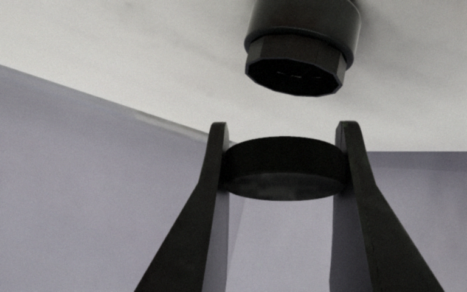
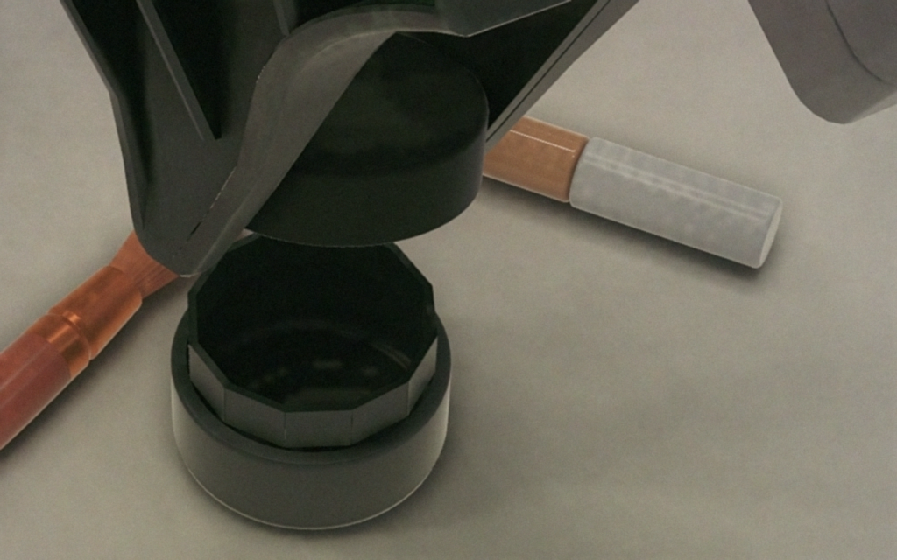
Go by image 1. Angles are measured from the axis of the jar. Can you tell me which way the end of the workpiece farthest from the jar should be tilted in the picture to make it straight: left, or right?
Left
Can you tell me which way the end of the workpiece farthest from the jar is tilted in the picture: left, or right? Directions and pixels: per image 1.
Right
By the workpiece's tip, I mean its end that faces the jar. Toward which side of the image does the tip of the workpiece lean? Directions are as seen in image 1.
Left
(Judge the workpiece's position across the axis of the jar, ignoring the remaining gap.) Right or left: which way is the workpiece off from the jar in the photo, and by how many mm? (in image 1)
Right, 3 mm
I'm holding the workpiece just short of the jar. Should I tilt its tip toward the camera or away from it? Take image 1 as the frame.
Toward the camera.
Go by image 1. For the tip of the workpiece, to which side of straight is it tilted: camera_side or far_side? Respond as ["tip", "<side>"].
["tip", "far_side"]
